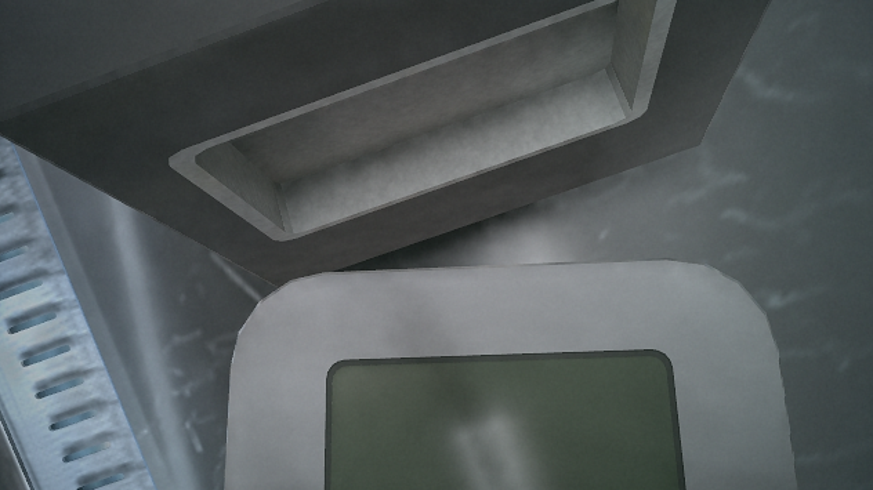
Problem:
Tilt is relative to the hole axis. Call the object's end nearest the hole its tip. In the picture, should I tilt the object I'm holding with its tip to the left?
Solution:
Yes
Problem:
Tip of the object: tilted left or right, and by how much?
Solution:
Right by 15.8°
